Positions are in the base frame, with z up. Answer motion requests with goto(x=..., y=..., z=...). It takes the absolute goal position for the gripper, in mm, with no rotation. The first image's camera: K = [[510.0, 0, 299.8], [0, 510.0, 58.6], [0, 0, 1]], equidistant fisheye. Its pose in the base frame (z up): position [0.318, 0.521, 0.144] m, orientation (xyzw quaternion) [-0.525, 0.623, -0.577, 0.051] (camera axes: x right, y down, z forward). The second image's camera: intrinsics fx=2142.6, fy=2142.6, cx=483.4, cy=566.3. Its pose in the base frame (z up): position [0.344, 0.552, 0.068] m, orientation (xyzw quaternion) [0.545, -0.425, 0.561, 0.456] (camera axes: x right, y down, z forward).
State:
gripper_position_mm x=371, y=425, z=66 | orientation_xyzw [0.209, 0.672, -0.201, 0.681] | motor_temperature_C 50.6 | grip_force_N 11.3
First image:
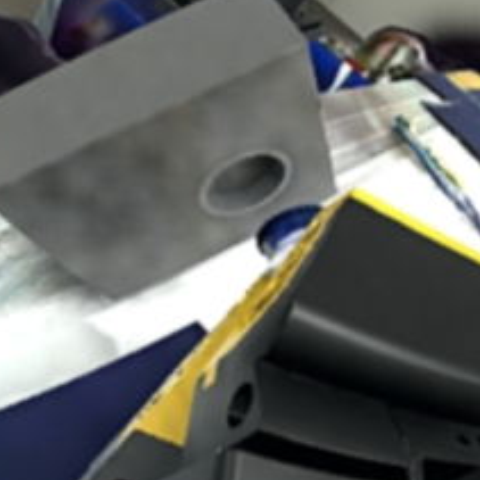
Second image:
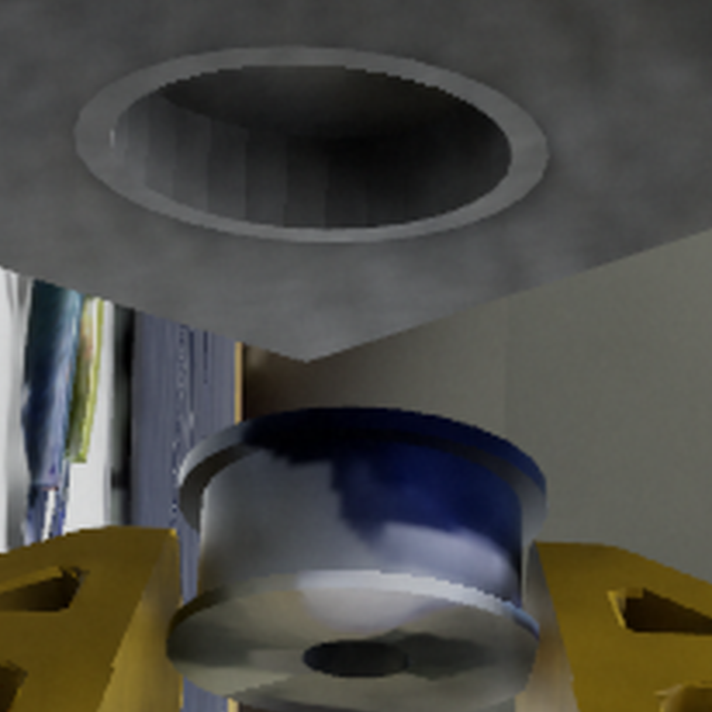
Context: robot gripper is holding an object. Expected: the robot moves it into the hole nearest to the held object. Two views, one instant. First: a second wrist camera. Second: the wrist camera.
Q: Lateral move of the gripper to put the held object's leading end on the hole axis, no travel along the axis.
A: goto(x=371, y=430, z=63)

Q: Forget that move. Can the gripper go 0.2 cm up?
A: goto(x=371, y=425, z=68)
